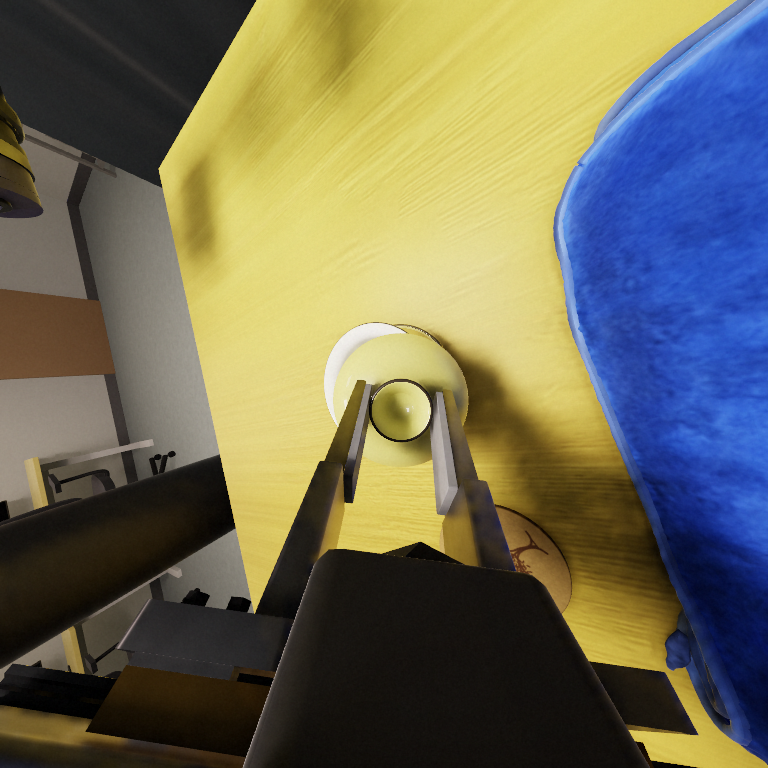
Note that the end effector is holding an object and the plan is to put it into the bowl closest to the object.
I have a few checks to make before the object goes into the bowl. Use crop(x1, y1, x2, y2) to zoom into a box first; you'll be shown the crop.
crop(220, 140, 620, 540)
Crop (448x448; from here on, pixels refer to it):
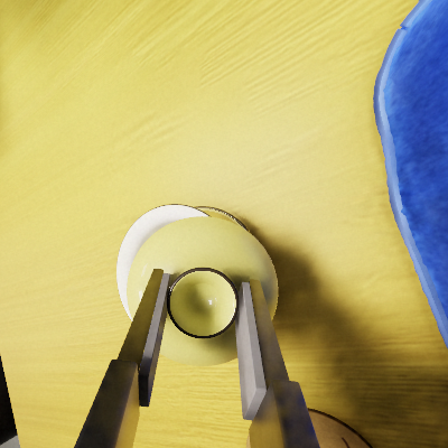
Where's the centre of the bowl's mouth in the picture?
[171, 279]
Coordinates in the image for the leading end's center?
[201, 292]
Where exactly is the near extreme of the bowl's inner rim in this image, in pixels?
[235, 259]
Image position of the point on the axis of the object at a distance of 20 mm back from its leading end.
[202, 298]
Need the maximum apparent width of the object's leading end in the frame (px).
150
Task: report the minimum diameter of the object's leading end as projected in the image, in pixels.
148
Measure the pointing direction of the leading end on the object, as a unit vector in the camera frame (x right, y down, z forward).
[0.05, -0.07, 1.00]
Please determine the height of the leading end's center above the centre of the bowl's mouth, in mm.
18.8
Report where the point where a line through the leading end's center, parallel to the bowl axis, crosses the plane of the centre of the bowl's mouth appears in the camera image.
[216, 286]
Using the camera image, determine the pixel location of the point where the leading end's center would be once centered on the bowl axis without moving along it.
[153, 284]
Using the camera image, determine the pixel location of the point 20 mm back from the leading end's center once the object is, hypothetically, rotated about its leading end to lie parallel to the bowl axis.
[181, 299]
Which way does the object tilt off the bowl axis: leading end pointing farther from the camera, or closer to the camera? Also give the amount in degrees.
27° farther
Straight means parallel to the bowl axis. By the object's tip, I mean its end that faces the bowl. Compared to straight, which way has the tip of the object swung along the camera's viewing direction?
Away from the camera
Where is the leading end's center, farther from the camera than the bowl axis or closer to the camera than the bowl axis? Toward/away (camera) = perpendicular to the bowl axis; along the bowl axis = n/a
Closer
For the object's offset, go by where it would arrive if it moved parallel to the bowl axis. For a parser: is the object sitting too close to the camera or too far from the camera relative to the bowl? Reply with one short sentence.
It is too close to the camera.
